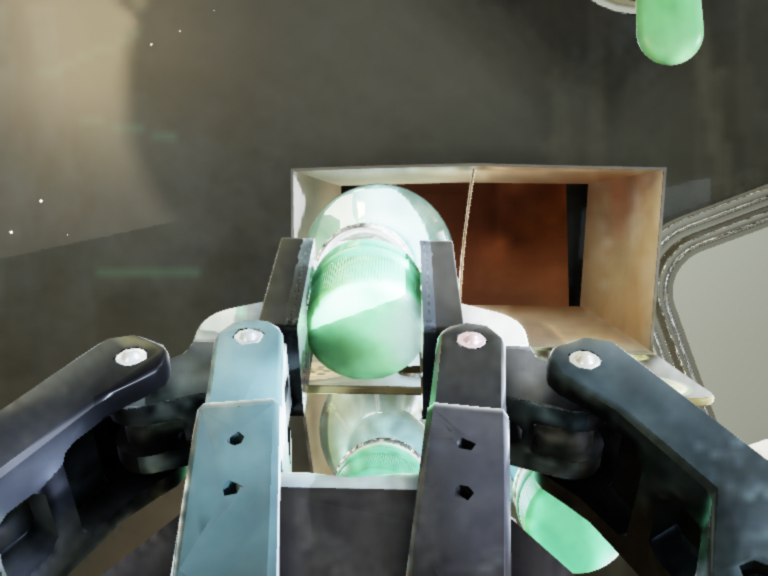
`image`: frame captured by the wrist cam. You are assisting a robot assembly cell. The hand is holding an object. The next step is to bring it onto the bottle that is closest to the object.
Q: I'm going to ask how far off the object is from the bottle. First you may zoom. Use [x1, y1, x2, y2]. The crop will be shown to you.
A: [260, 180, 440, 360]
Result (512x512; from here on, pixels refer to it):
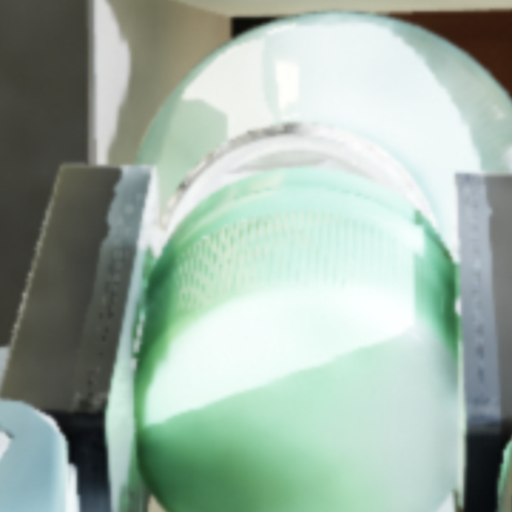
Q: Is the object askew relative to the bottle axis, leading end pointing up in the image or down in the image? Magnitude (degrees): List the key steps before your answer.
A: Leading end at (306, 303)
10 mm back along its center line: (302, 372)
If it were straight, that would be at (295, 318)
The difference has a component of 55.5 px down in the image
At about 13.18 px/mm, that's 55.5 / 13.18 = 4.2 mm
Its tail end leans asin(4.2 / 10) = 25° that way, so its leading end points up in the image
Final answer: 25 deg up
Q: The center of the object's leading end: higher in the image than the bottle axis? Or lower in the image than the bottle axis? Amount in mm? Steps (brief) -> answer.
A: Leading end at (306, 303), bottle at (280, 287)
Gap along the axis ≈ 6.6 mm
Pushed straight on, it lands at (313, 295)
Its miss has a component of 7.7 px down in the image
Scale that way ≈ 12.04 px/mm
Offset = 7.7 / 12.04 = 0.6 mm
Final answer: 0.6 mm lower
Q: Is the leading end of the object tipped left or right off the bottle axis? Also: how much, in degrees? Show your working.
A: Leading end at (306, 303)
10 mm back along its center line: (302, 372)
If it were straight, that would be at (295, 318)
The difference has a component of 5.3 px right
At about 13.24 px/mm, that's 5.3 / 13.24 = 0.4 mm
Its tail end leans asin(0.4 / 10) = 2° that way, so its leading end points left
Final answer: 2 deg left
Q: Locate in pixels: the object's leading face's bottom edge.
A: (309, 432)
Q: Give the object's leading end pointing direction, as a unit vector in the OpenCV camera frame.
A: [0.02, -0.52, 0.86]
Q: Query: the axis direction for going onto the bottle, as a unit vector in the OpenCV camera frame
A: [0.06, -0.11, 0.99]
